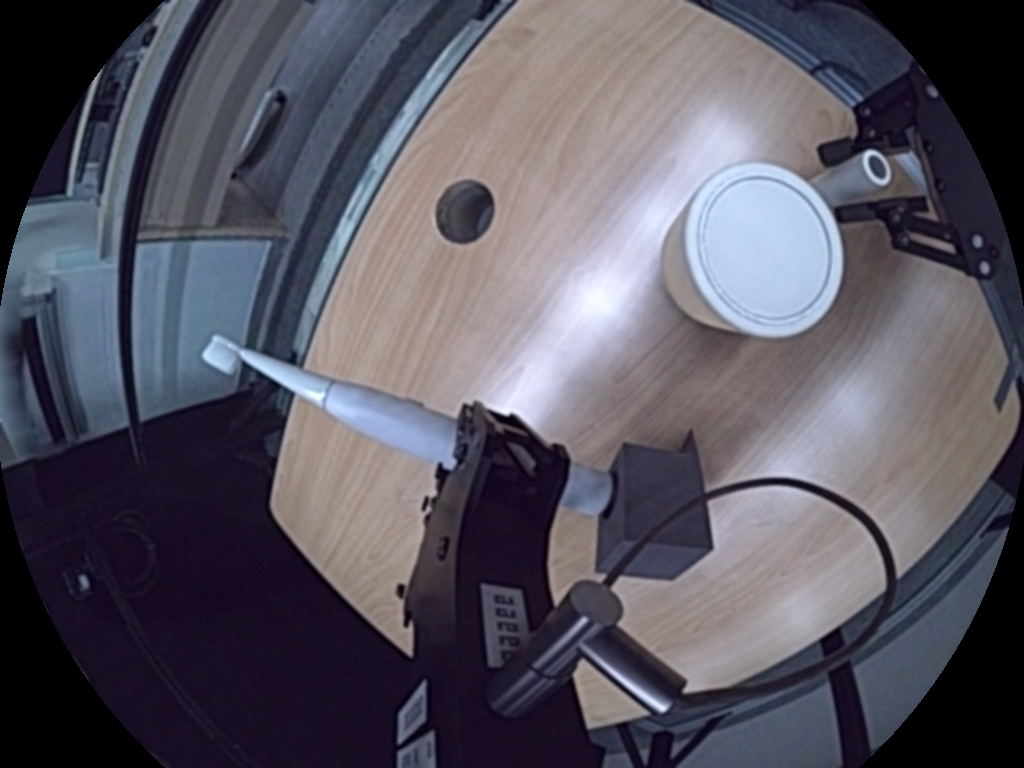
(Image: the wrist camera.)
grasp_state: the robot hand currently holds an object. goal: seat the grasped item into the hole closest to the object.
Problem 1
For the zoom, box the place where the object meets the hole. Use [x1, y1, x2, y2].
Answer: [550, 450, 650, 550]
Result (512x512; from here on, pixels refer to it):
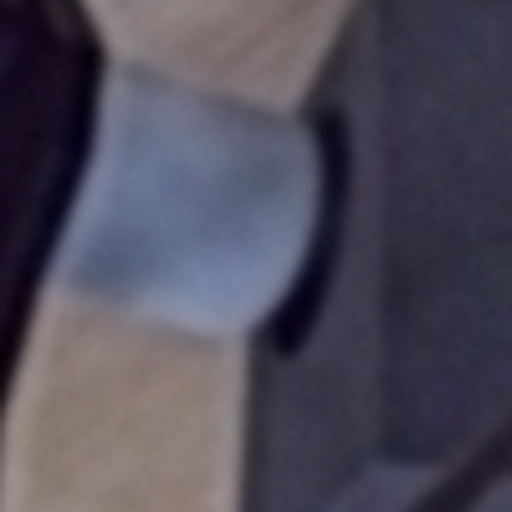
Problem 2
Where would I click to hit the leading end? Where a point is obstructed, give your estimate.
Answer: (259, 224)
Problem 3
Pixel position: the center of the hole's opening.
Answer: (308, 231)
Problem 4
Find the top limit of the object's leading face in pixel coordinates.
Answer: (292, 113)
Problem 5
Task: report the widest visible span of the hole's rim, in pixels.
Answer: 260
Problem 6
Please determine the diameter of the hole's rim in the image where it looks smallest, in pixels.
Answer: 68
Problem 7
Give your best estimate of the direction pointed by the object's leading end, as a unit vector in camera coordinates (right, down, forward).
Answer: [0.92, 0.36, 0.15]
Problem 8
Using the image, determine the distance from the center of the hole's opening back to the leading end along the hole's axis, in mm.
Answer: 4.2
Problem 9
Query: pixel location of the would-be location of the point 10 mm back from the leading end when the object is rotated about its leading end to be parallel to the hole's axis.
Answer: (165, 207)
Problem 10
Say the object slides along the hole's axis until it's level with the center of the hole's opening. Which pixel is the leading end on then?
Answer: (298, 231)
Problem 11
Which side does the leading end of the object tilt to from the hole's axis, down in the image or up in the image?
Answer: down
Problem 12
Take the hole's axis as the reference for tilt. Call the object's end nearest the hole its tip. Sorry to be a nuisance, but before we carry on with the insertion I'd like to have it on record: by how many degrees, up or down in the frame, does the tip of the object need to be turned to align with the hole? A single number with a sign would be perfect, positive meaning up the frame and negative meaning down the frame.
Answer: +6°
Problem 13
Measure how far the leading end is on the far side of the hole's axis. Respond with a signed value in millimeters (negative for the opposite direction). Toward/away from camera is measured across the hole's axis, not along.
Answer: 3.9
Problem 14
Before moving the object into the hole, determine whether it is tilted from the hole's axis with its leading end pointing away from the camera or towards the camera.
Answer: away
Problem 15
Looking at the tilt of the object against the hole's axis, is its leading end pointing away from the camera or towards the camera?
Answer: away
